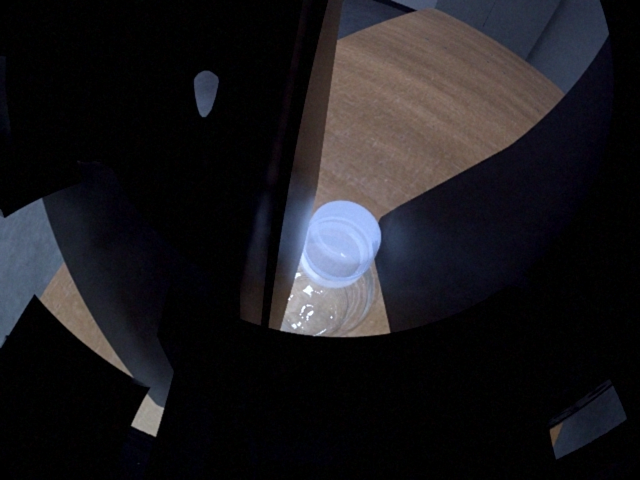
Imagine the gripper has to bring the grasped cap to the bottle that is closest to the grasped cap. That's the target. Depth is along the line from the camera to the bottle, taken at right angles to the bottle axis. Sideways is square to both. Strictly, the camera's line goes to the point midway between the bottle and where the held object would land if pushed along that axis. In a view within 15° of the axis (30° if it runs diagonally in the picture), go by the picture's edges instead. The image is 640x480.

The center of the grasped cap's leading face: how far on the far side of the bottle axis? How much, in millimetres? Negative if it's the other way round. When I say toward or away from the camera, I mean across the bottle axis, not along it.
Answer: -0.3
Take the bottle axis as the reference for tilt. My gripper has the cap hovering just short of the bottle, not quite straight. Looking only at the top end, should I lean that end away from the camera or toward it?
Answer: Toward the camera.
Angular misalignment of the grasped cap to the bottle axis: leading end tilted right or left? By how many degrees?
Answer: left, 1°
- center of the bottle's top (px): (334, 252)
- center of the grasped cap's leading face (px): (338, 247)
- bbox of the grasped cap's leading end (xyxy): [302, 216, 372, 281]
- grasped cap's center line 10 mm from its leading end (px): (344, 234)
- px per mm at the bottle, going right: 2.4
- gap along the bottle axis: 7.9 mm
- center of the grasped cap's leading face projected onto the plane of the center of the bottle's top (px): (335, 254)
